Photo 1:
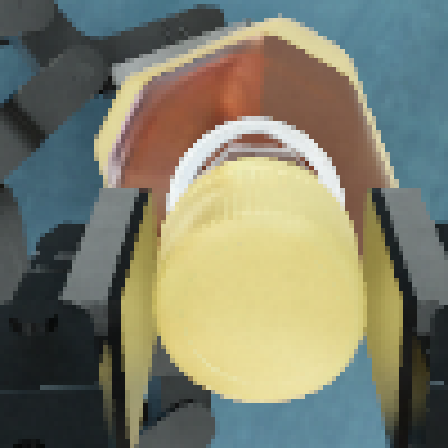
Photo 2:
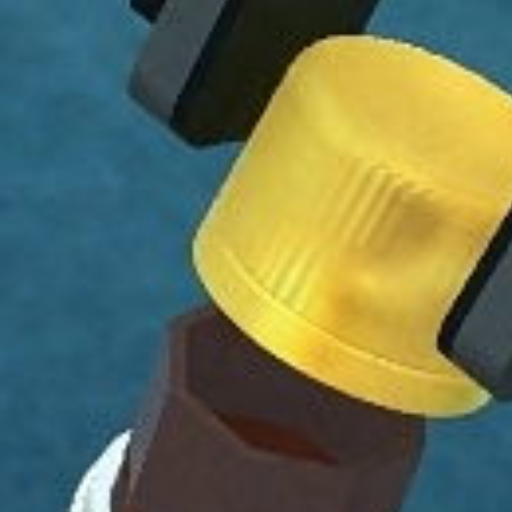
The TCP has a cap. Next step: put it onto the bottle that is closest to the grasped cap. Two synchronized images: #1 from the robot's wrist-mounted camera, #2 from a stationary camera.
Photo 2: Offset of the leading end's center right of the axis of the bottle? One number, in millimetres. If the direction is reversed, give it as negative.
+1

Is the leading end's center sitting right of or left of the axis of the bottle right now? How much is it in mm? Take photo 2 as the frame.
1 mm right

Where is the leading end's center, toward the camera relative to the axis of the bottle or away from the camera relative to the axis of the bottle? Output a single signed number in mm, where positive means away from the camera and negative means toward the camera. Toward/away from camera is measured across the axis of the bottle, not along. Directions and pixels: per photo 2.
+2

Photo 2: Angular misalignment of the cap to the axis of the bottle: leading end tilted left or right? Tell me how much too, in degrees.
7.2° left

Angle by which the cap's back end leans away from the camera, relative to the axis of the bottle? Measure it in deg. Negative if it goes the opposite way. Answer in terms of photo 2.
+13.8
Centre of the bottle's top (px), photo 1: [258, 228]
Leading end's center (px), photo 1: [261, 251]
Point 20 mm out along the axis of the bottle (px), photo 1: [260, 249]
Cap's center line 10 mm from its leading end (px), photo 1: [263, 281]
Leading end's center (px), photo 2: [338, 311]
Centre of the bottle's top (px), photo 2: [300, 381]
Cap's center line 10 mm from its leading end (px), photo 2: [392, 215]
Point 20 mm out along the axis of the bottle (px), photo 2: [369, 204]
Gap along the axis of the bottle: 7 mm
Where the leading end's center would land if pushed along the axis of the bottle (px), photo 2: [315, 369]
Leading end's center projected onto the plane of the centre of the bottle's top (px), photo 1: [261, 244]

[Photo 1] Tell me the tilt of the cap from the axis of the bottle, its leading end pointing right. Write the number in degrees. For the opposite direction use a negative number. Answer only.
-0.1
